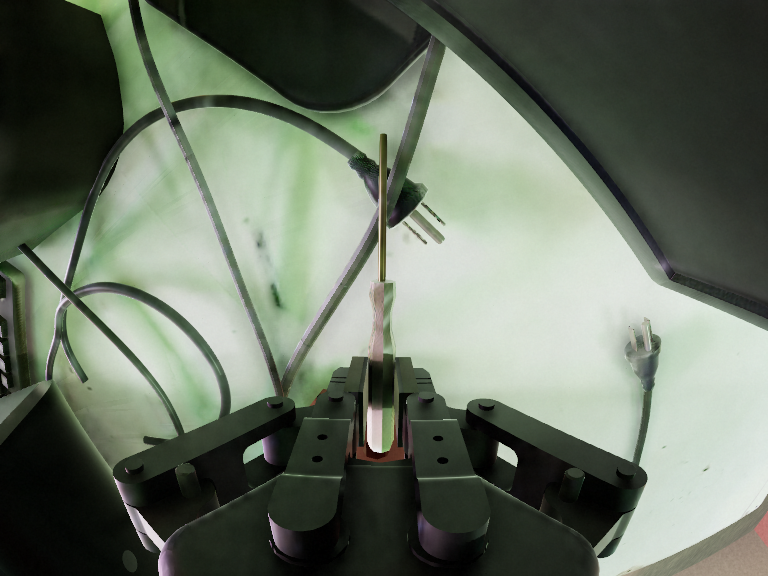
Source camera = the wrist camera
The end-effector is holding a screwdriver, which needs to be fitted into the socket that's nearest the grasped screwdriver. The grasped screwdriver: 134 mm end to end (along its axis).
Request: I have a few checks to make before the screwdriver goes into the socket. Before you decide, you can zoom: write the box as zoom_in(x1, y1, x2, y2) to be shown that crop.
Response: zoom_in(300, 360, 480, 540)
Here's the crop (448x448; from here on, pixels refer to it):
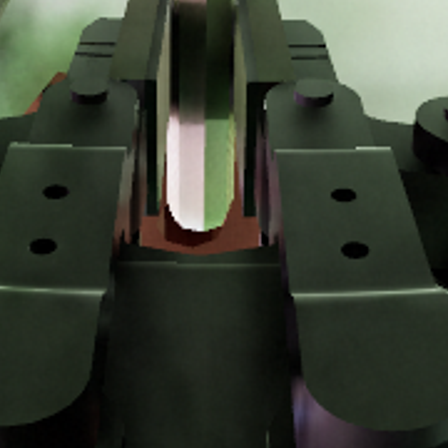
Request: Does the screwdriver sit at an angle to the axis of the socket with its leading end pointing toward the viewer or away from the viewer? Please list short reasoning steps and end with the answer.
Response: If it were straight, the screwdriver would be seen about 48° from end-on
It's seen about 56° from end-on
Its tail end leans 56 - 48 = 8° away from the viewer, so its leading end points toward the viewer
Final answer: toward
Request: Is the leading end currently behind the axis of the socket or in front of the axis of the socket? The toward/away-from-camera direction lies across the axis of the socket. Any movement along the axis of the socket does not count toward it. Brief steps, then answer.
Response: Leading end at (200, 215), socket at (189, 222)
Gap along the axis ≈ 8.3 mm
Pushed straight in, it lands at (200, 246)
Its miss has a component of 23.9 px toward the viewer
Scale that way ≈ 3.48 px/mm
Offset = 23.9 / 3.48 = 6.9 mm
Final answer: in front
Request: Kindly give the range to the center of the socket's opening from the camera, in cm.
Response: 18.7 cm
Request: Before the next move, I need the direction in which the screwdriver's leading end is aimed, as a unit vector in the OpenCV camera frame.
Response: [-0.01, 0.98, 0.17]
